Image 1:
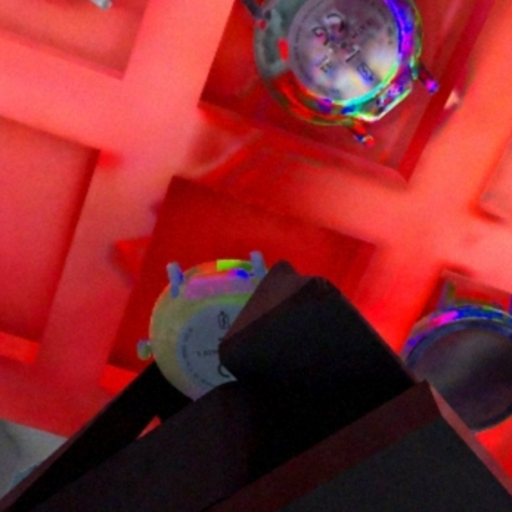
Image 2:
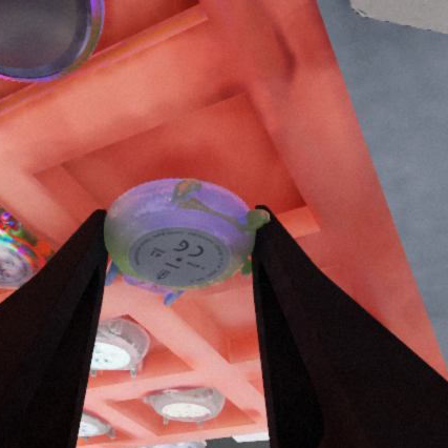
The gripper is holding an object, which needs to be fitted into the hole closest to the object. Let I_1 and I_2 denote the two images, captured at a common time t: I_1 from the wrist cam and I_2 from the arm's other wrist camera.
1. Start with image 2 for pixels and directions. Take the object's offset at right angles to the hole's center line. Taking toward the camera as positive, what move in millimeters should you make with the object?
0.9 mm

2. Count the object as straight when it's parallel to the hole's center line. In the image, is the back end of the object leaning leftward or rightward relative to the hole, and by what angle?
Rightward, 3°
